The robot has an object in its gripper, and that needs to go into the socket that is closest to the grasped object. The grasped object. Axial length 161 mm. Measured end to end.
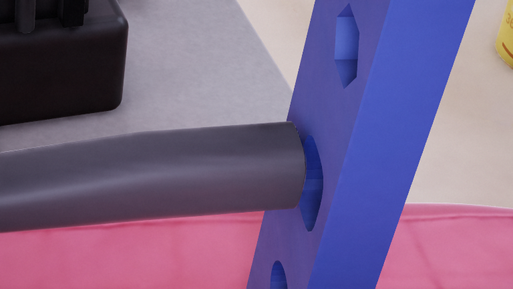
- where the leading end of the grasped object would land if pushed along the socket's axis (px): [306, 164]
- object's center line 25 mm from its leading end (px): [212, 170]
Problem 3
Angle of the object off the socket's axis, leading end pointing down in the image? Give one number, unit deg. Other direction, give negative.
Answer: -2
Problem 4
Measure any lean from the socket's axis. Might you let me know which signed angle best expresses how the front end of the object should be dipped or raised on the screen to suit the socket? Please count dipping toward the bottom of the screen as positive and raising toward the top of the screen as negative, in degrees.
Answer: +2°
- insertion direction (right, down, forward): [0.97, -0.03, 0.24]
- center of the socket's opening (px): [309, 183]
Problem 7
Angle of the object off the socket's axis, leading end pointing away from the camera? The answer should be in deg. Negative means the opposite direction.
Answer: 3
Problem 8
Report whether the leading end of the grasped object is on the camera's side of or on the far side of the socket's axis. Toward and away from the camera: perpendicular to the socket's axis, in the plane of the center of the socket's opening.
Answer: far side
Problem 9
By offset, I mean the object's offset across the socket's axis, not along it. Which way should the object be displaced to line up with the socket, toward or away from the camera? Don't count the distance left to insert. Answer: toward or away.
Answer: toward
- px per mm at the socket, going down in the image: 3.4
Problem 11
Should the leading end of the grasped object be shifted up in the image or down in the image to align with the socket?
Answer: down
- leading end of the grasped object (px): [294, 165]
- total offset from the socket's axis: 6 mm
